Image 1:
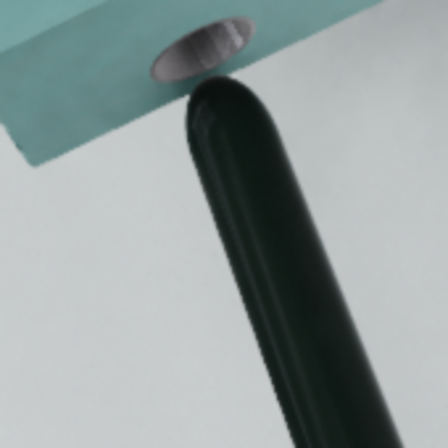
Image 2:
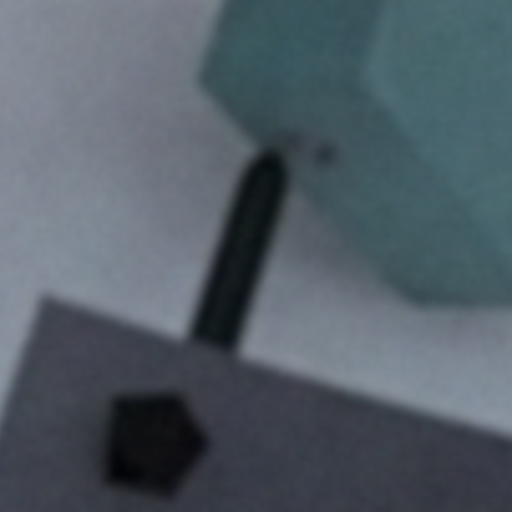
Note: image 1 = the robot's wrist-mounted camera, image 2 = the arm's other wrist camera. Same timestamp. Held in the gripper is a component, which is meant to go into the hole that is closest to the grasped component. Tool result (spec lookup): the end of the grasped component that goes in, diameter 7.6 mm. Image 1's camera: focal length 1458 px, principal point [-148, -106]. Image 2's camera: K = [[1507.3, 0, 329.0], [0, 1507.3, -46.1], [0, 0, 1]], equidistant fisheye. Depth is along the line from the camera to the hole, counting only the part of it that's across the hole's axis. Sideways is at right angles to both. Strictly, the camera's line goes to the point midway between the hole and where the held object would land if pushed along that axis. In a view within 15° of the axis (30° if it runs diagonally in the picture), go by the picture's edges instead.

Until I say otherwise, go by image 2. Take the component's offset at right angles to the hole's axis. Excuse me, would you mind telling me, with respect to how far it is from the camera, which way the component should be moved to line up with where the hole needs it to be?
Nearer the camera
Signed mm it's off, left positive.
4 mm
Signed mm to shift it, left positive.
-4 mm
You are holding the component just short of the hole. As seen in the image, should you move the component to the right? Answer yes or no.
Yes
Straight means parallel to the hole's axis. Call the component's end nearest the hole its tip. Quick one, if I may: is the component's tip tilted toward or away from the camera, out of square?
Away
